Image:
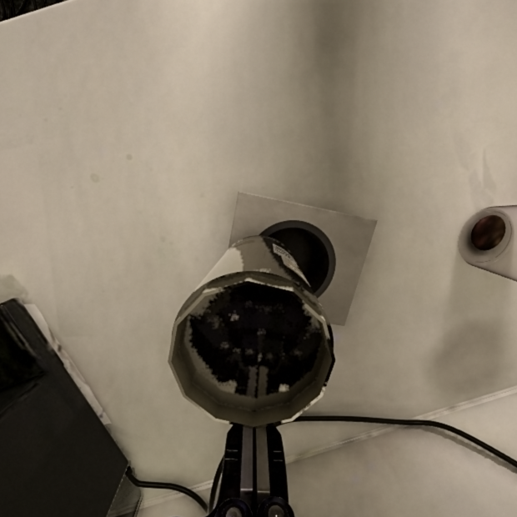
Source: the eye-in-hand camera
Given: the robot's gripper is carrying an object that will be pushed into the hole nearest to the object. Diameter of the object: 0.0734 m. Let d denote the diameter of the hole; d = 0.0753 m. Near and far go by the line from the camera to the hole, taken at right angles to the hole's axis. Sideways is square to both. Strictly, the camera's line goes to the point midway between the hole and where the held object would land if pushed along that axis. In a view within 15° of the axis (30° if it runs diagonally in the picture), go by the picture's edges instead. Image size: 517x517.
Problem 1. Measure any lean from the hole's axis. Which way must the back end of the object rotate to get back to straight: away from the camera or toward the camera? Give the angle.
Away from the camera, 3°
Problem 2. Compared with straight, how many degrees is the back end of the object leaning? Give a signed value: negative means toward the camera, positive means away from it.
-3°
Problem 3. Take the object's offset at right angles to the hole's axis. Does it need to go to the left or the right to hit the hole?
right
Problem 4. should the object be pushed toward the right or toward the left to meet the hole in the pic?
toward the right
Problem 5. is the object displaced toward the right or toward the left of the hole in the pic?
toward the left
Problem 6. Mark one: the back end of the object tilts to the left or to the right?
left
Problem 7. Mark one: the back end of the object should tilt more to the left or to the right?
right
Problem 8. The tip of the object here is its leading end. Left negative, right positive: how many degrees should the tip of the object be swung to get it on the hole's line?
-5°
